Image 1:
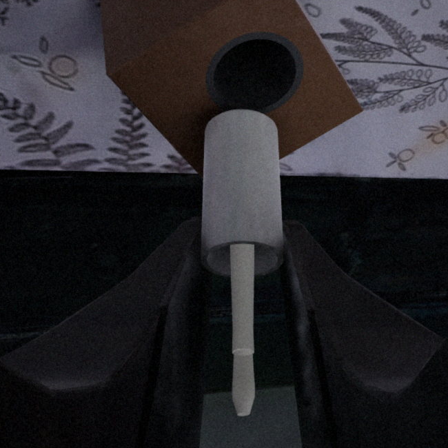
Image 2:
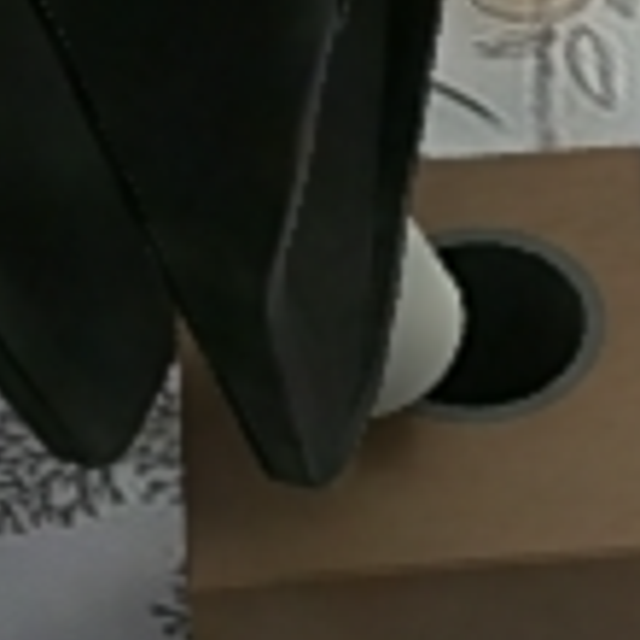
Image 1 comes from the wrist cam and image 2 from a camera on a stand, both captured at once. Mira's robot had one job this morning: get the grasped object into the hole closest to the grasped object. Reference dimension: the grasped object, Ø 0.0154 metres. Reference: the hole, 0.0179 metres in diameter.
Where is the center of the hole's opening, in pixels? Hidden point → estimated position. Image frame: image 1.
[255, 75]

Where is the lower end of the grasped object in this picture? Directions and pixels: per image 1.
[241, 129]

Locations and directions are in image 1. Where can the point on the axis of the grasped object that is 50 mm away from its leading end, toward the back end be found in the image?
[243, 367]

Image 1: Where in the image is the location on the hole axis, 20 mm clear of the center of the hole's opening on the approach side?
[277, 133]

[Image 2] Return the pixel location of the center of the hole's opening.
[477, 324]

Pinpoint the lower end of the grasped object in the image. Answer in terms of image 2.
[374, 338]

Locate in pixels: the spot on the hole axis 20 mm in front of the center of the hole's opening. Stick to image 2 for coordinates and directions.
[466, 160]

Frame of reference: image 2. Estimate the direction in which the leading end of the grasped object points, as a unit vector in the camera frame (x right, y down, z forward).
[0.19, 0.47, 0.86]

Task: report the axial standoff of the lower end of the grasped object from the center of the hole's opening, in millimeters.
6 mm

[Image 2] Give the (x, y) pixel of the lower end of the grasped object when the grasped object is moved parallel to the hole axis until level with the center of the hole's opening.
[379, 386]

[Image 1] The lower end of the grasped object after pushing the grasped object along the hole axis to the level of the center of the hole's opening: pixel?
[235, 113]

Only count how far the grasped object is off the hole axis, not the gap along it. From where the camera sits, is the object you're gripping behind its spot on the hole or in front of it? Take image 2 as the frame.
In front

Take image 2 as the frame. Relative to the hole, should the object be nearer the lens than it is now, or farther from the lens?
Farther

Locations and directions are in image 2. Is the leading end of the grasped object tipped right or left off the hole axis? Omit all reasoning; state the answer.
right

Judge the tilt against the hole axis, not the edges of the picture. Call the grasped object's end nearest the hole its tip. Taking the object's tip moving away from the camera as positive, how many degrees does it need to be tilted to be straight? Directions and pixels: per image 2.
-8°

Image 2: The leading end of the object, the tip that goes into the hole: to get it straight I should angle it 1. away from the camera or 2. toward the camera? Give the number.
2

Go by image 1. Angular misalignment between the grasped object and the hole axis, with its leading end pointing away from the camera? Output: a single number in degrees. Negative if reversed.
-12

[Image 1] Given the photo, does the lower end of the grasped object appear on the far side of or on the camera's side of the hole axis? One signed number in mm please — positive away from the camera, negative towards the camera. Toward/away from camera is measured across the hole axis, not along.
8

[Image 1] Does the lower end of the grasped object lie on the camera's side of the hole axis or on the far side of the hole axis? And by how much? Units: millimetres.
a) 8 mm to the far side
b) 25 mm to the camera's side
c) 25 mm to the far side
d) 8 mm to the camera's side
a
